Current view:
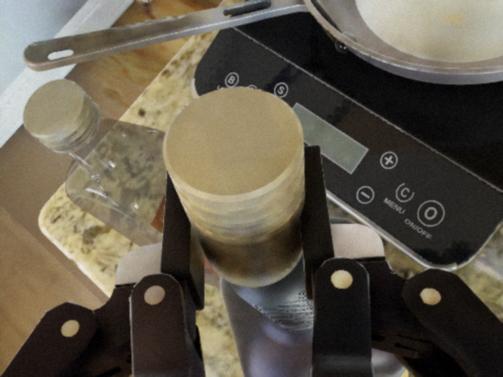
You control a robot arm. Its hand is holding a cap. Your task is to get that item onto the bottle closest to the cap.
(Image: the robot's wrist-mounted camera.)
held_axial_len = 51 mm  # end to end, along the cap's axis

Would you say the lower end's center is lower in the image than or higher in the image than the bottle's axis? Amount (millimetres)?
2.2 mm higher
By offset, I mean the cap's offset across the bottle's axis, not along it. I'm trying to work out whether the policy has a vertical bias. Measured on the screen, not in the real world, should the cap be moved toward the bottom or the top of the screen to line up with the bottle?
Bottom
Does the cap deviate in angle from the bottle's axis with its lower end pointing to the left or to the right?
Left
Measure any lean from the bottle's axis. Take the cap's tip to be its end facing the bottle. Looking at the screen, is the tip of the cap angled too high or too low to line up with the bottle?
Too low
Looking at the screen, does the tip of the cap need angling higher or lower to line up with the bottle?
Higher
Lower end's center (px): [254, 239]
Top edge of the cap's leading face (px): [254, 196]
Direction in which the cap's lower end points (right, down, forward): [0.10, 0.52, 0.85]
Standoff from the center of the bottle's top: 16.9 mm
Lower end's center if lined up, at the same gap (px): [255, 246]
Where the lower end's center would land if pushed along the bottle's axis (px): [267, 255]
